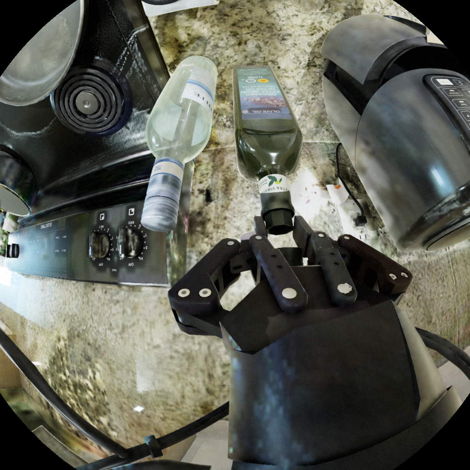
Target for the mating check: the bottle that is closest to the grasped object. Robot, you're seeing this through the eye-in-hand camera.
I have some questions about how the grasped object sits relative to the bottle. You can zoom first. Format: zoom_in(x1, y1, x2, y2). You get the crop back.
zoom_in(220, 190, 320, 290)
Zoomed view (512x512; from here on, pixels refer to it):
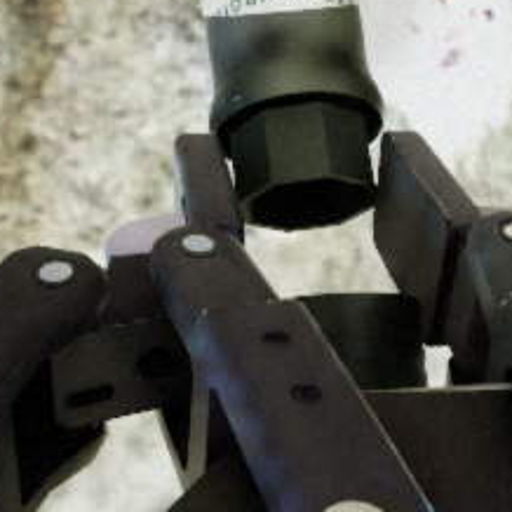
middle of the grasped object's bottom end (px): [322, 310]
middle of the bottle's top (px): [308, 205]
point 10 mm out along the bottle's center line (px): [314, 258]
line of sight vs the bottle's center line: 68 deg
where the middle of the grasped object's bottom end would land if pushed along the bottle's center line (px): [306, 177]
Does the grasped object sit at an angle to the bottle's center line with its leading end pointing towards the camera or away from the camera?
towards
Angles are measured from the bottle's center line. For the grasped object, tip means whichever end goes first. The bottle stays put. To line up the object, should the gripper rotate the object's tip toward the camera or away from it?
Rotate the tip 8° away from the camera.
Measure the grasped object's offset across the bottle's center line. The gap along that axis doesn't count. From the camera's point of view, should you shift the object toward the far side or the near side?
The far side
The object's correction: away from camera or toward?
Away from the camera.
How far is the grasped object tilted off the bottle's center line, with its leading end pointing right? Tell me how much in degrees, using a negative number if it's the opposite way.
2
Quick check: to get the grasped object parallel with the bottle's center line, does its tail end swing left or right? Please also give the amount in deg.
right, 2 deg
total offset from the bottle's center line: 1.19 cm
